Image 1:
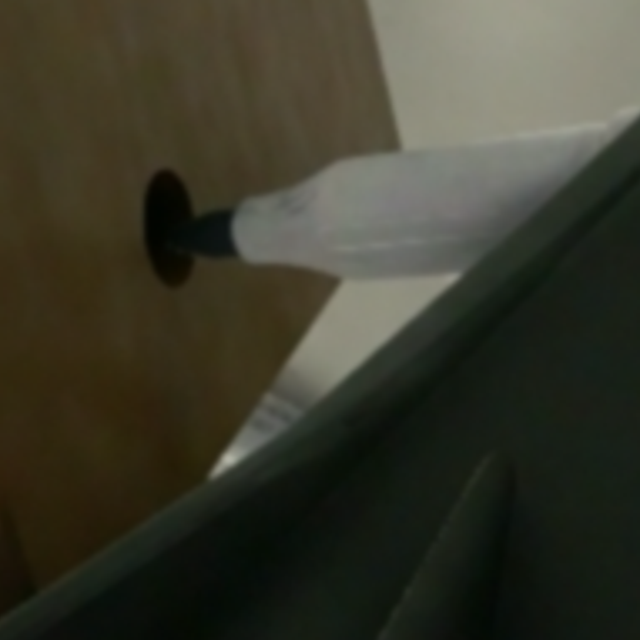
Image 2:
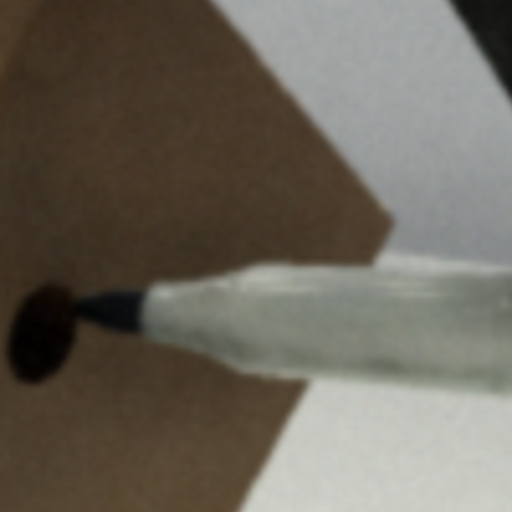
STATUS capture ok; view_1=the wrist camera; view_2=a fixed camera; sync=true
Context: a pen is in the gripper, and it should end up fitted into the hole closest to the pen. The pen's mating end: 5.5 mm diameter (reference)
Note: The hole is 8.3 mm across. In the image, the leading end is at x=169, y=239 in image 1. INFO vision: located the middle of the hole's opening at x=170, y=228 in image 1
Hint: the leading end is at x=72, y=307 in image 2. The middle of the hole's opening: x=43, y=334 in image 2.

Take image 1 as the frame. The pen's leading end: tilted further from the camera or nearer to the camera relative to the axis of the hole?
further

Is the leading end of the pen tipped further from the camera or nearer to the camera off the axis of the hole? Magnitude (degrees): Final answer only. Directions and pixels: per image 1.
14 degrees further

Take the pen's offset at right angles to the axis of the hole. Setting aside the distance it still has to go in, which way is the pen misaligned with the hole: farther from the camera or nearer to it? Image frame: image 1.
Nearer
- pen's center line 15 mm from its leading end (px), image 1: x=353, y=220
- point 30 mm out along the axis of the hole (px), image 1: x=591, y=187
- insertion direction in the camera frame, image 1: [-0.97, 0.10, 0.21]
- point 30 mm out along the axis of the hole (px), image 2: x=379, y=438
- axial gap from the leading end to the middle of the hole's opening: 1 mm
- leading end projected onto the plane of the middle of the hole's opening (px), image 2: x=61, y=304
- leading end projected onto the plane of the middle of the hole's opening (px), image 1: x=154, y=241

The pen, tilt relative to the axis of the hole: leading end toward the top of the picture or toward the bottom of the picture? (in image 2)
down

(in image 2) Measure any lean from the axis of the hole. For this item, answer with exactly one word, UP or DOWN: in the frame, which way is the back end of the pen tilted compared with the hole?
UP
